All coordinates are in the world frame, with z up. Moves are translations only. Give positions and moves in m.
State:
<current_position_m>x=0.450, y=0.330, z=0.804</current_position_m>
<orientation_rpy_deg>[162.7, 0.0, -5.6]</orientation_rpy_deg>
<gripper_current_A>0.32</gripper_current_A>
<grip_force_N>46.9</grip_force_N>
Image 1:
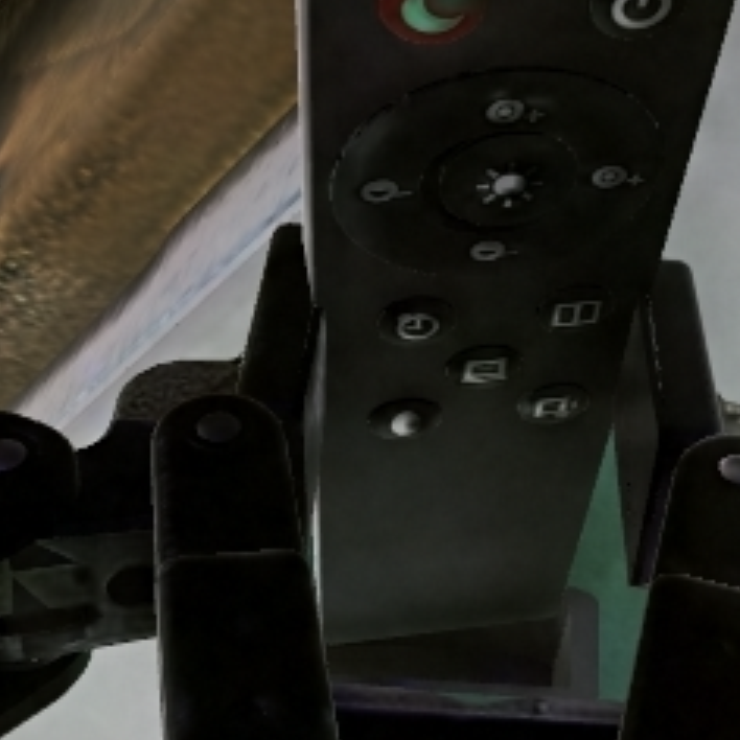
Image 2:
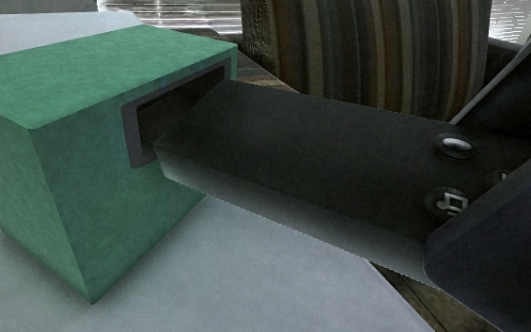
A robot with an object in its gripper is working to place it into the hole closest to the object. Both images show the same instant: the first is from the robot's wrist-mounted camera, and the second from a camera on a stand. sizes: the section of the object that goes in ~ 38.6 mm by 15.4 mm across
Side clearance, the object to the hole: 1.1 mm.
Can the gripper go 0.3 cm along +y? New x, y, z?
x=0.450, y=0.333, z=0.804
